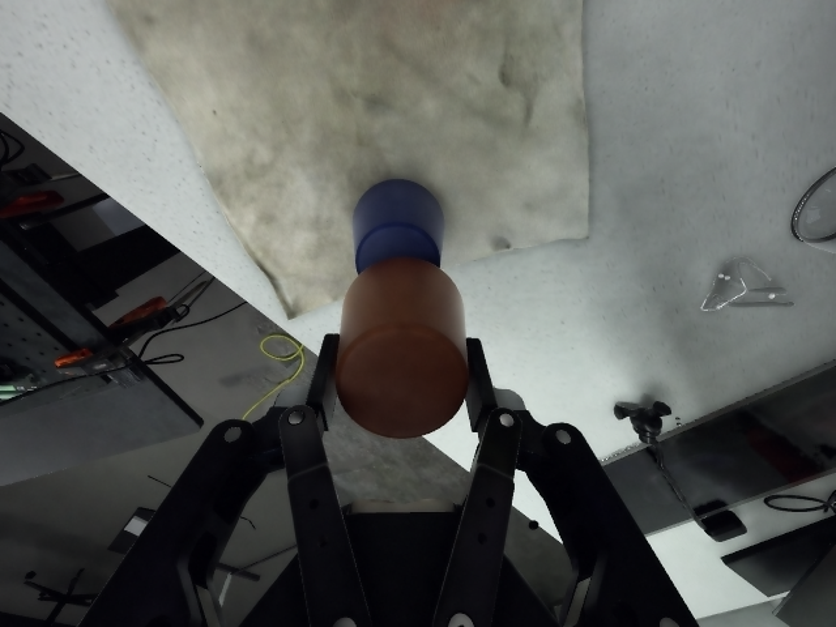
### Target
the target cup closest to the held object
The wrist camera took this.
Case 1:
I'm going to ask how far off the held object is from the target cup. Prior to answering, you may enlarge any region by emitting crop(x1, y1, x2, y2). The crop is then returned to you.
crop(240, 140, 580, 480)
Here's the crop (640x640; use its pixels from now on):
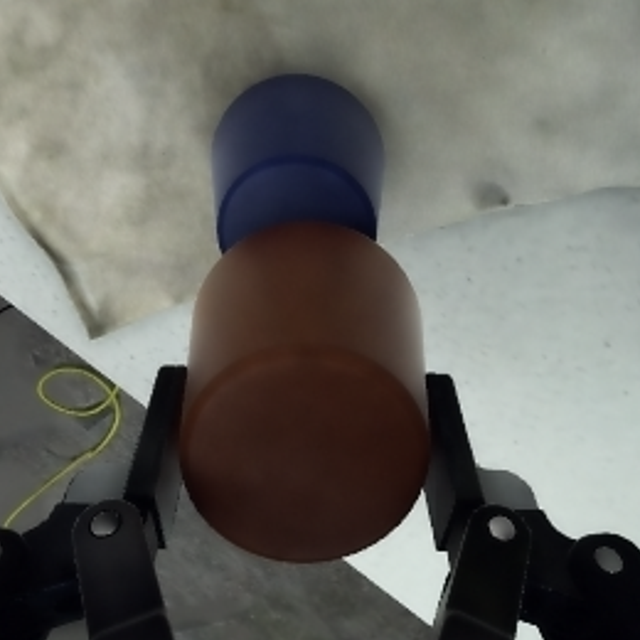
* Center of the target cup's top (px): (297, 236)
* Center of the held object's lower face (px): (308, 334)
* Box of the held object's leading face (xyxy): [194, 220, 420, 434]
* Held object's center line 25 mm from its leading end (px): (307, 362)
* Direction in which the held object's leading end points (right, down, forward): [-0.04, -0.33, 0.94]
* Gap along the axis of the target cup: 11.7 mm
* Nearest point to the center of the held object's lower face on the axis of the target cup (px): (297, 251)
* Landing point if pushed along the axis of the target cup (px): (307, 316)
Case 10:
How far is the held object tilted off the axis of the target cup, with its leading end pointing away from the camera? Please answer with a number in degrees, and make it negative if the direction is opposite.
12
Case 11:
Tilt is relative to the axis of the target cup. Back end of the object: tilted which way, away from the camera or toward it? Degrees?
Toward the camera, 12°
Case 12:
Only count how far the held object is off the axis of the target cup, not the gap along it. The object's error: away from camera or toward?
Away from the camera.
